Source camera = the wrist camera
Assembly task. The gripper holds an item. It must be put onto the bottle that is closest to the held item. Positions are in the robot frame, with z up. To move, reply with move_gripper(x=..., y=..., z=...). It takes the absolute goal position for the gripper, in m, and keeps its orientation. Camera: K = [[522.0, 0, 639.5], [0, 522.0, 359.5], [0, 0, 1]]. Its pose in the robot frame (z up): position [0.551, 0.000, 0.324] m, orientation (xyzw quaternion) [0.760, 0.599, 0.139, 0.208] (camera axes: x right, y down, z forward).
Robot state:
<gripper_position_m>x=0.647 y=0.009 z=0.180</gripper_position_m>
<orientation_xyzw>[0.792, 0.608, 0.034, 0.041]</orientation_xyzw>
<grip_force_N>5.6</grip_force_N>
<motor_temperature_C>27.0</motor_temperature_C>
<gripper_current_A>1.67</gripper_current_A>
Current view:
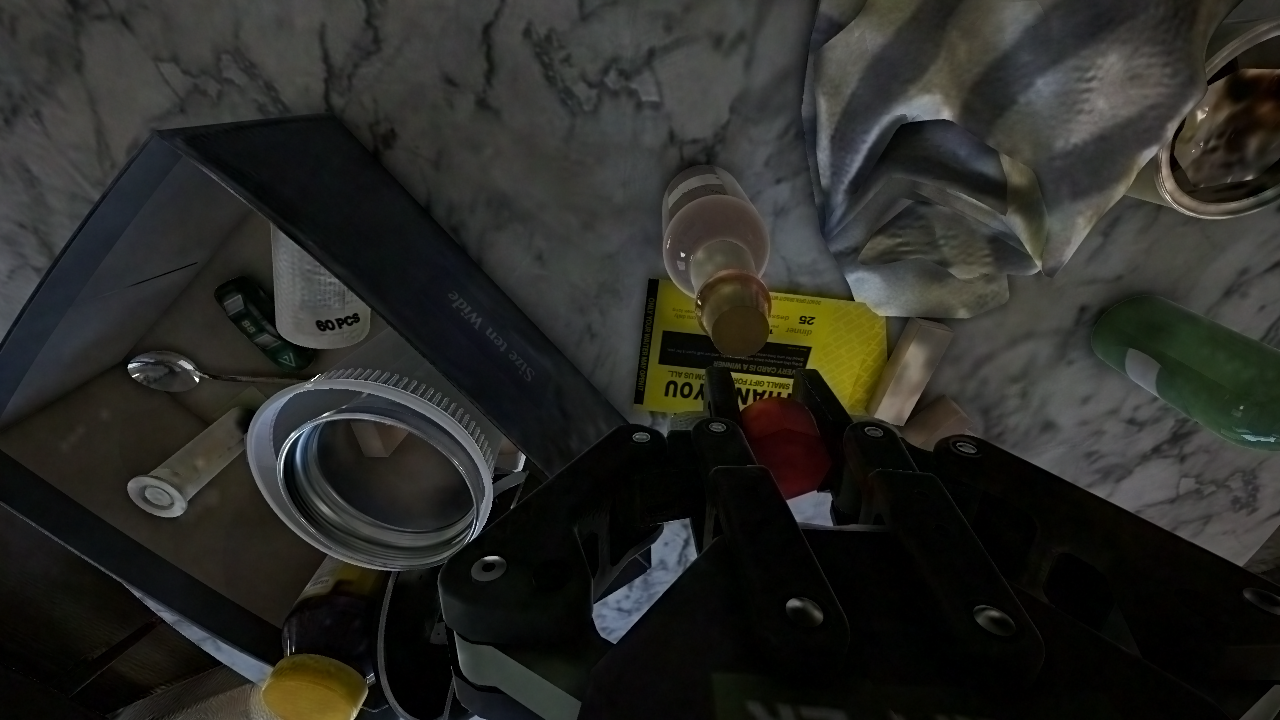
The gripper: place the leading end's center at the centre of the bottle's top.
move_gripper(x=0.629, y=0.006, z=0.151)
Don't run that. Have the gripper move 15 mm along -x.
move_gripper(x=0.632, y=0.009, z=0.180)
